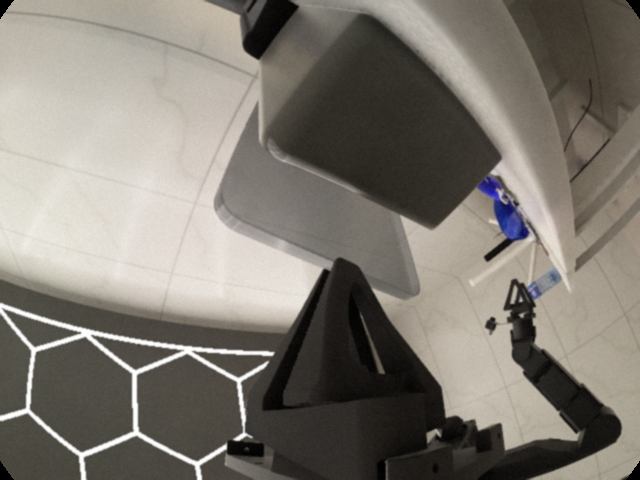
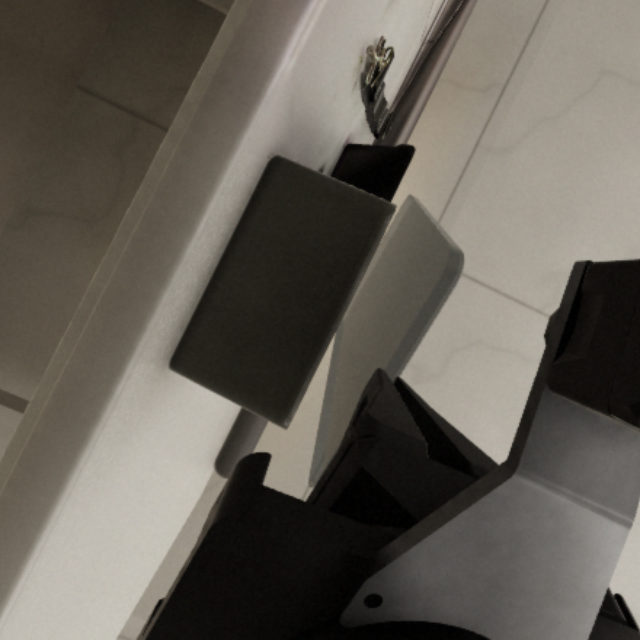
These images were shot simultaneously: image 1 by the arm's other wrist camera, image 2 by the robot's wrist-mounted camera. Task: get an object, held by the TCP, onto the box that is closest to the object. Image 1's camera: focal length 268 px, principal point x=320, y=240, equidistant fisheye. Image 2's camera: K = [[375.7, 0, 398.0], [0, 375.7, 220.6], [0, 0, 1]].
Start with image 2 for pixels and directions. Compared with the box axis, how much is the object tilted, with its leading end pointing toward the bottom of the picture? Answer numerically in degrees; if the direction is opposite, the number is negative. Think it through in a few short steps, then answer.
Leading end at x=373, y=296
10 mm back along its center line: x=385, y=302
If it were straight, that would be at x=386, y=302
The difference has a component of 0.3 px toward the bottom of the picture
At about 1.41 px/mm, that's 0.3 / 1.41 = 0.2 mm
Its back end leans asin(0.2 / 10) = 1° that way, so its leading end points toward the top of the picture
=> -1
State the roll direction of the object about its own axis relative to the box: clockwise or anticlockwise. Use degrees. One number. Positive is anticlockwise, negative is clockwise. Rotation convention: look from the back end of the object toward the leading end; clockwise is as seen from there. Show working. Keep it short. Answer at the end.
Across its leading end, its midline runs from x=327, y=375 to x=423, y=210
Matched to the box, that would run from x=326, y=383 to x=421, y=209
So it's rolled about 9° anticlockwise
=> 9
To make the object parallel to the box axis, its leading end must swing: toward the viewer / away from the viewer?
away
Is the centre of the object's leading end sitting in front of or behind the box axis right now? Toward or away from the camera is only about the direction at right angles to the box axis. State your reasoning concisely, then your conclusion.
Image 2: leading end at x=373, y=296, box at x=350, y=284
Image 1: leading end at x=333, y=158, box at x=334, y=122
Let g be the gap along the axis, d the offset away from image 2's camera, and s the offset downward in image 2
s ≈ 0.7 mm
In image 2 it looks 19.1 mm out along the axis: 1.0 g - 0.04 d = 19.1
In image 1 it looks 16.7 mm across the axis (right is positive): -0.62 d - 0.79 s = 16.7
Solving: g = 18.0 mm, d = -27.8 mm
=> in front
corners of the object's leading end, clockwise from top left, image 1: x=271, y=74, x=374, y=144, x=423, y=300, x=211, y=208
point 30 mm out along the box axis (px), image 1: x=313, y=149
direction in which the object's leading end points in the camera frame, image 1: [0.60, -0.53, -0.60]
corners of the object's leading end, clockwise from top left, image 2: x=409, y=192, x=456, y=252, x=304, y=502, x=338, y=315
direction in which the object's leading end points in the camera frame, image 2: [-0.87, -0.47, -0.16]
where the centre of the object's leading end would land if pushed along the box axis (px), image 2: x=351, y=285
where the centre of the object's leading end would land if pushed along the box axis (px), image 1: x=347, y=141
